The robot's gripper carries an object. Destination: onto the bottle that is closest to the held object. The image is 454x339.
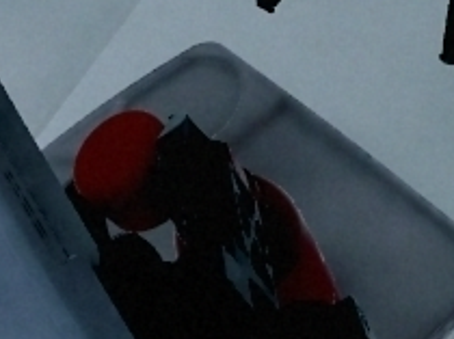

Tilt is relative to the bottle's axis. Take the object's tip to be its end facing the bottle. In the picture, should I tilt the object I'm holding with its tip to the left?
Yes
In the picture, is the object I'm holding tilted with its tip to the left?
No
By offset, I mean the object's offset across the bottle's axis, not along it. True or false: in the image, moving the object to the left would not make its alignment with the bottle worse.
False
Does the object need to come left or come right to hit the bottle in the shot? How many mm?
Right, 14 mm
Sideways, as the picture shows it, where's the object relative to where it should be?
Too far left
